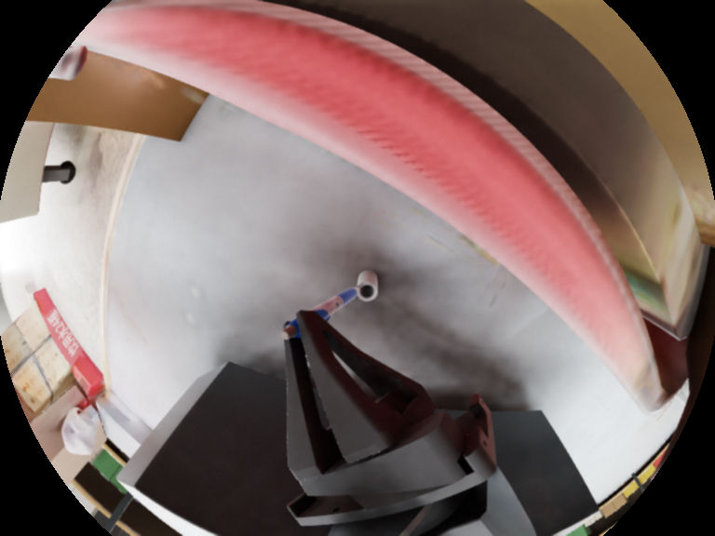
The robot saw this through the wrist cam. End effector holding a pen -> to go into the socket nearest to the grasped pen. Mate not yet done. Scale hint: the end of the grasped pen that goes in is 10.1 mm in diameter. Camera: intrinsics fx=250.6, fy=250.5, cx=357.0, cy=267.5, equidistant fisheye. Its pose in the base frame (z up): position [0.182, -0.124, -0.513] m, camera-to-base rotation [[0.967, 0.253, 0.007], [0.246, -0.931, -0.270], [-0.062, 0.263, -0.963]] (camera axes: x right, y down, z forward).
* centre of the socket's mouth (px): (366, 291)
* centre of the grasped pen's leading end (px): (357, 289)
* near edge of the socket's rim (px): (367, 285)
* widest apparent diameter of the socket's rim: 13 px
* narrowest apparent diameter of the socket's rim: 12 px
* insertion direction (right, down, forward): [0.06, -0.26, 0.96]
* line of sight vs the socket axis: 21 degrees
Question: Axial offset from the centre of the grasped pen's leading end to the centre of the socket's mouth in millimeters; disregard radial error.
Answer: Can't tell exactly from this far: about 0 to 25 mm. A closer look would settle it.
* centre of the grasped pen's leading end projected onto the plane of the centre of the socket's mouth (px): (357, 288)
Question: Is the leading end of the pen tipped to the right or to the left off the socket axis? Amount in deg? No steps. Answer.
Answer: 12 degrees right
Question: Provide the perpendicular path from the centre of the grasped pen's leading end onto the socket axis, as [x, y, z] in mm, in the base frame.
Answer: [9.6, -0.9, 0.0]
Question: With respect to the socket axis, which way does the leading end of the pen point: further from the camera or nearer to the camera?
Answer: further
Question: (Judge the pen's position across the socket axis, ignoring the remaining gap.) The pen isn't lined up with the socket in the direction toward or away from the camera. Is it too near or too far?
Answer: Too near
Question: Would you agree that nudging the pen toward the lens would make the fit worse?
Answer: Yes
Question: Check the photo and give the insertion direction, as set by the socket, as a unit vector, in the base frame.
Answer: [0.00, 0.00, -1.00]
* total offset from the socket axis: 10 mm
